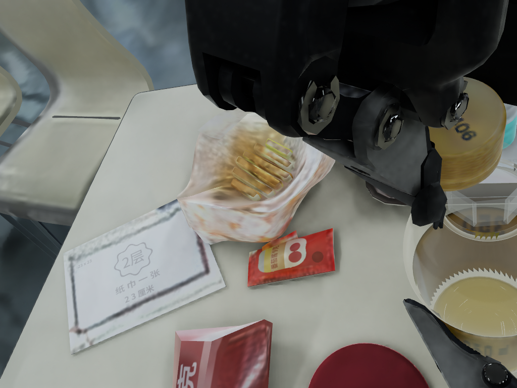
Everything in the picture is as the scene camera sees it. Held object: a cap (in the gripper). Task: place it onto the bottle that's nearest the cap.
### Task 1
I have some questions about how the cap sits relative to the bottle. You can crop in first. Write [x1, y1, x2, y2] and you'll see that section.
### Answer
[297, 40, 517, 260]
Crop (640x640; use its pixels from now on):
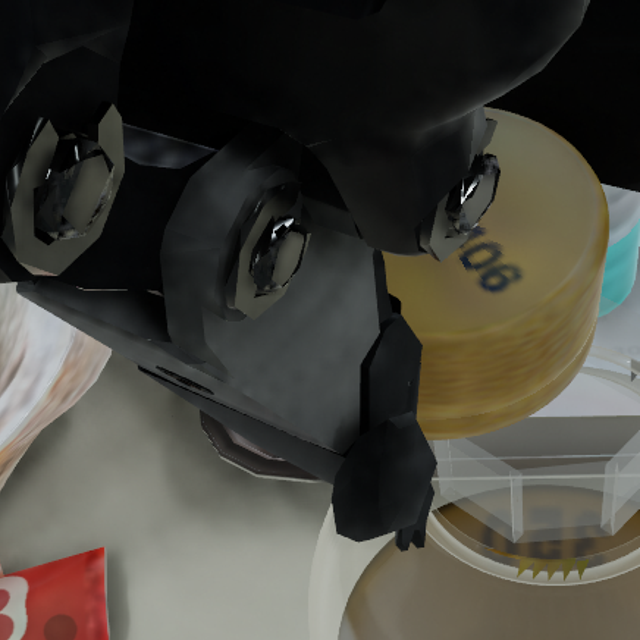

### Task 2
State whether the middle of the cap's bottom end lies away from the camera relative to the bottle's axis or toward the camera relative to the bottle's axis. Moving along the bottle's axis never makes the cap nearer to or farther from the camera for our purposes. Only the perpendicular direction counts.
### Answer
away

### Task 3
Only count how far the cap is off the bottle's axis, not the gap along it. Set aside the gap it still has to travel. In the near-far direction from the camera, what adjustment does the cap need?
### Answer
Move it nearer the camera.

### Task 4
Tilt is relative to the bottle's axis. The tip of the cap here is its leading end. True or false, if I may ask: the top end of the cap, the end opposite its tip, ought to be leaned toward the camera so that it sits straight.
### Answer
False

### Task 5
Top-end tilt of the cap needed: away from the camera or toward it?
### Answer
The top end needs tilting 2° away from the camera.

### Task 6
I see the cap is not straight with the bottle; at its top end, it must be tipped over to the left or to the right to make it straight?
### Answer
It must be tipped to the left.
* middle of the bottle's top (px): [548, 381]
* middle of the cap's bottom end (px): [435, 319]
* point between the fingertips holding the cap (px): [431, 321]
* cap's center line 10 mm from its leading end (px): [436, 261]
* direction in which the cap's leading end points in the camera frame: [0.34, 0.48, 0.81]
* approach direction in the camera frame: [0.38, 0.50, 0.78]
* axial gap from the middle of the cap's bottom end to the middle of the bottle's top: 0.40 cm
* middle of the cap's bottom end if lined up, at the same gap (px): [549, 359]
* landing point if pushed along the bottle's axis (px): [437, 340]
